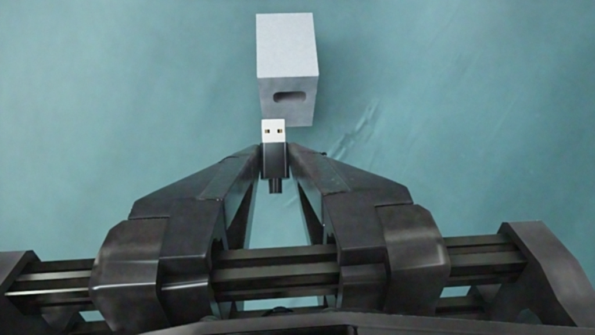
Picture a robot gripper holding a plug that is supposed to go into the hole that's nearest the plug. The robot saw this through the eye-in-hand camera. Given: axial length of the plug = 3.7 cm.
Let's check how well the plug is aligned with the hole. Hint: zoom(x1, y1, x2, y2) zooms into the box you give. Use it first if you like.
zoom(210, 30, 380, 200)
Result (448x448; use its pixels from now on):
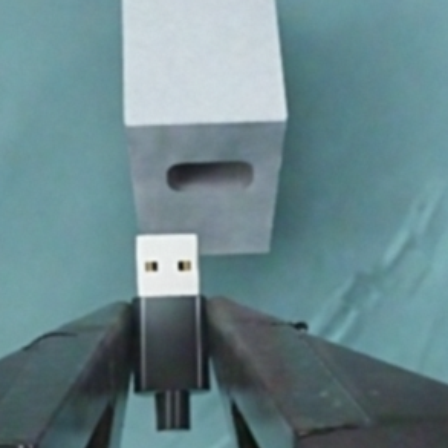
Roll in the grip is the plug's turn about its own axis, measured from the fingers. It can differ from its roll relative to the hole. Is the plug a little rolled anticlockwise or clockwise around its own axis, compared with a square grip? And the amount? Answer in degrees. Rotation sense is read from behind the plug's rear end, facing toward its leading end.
clockwise, 1 deg
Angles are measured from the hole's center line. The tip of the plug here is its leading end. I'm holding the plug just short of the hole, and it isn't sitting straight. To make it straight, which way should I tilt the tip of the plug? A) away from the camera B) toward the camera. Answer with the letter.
A
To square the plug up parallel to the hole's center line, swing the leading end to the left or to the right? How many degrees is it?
left, 1 deg
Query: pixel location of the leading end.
[167, 239]
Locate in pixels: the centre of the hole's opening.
[210, 177]
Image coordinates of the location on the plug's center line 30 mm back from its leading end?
[172, 394]
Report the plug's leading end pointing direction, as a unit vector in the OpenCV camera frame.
[-0.05, -0.98, 0.18]
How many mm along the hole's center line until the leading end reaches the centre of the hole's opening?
13.9 mm
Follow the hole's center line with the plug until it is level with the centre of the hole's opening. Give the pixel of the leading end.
[164, 178]
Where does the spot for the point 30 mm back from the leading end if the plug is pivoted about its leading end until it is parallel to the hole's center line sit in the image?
[172, 384]
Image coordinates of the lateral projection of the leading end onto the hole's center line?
[213, 237]
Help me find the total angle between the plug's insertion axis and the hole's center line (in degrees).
13 deg
